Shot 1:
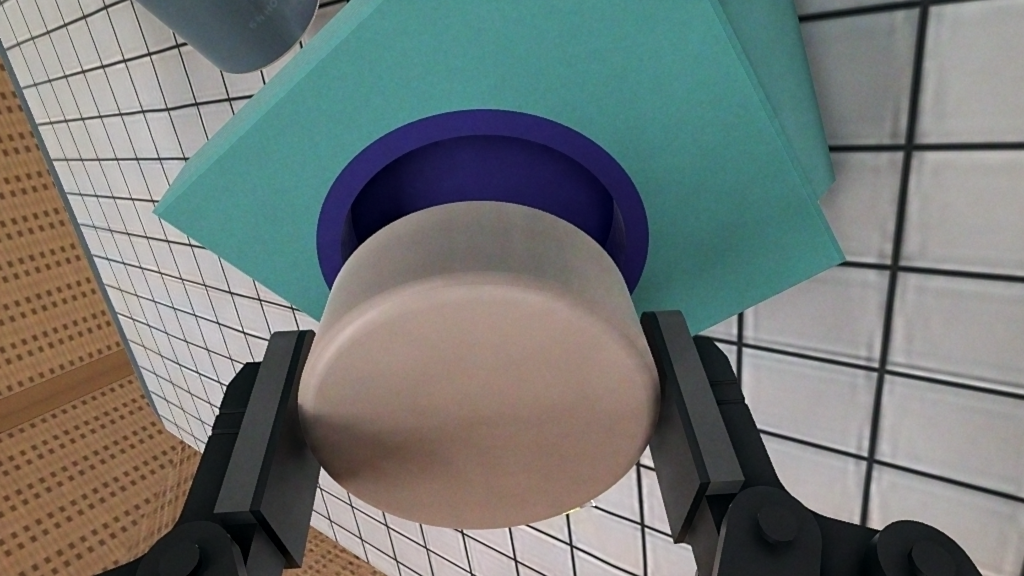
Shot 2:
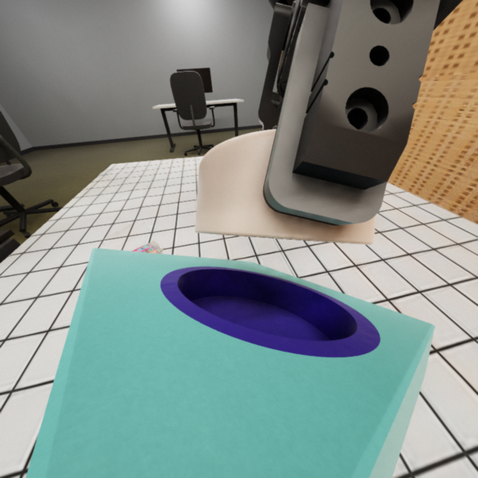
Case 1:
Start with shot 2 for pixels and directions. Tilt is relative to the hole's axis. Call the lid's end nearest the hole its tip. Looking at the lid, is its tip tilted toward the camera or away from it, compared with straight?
away
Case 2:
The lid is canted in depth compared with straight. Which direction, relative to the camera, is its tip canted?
Away from the camera
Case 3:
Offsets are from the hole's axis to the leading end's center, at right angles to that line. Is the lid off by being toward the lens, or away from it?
Toward the lens, 1.0 mm.
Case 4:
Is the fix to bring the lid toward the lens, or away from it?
Away from the lens, 1.0 mm.
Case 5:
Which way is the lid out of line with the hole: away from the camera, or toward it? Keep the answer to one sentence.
It is out of line toward the camera.
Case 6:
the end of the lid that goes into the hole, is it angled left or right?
right
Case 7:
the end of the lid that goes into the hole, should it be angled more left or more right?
left
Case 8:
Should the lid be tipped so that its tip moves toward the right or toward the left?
Its tip should move toward the left.
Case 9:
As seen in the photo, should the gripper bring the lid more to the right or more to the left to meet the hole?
It should bring it more to the left.
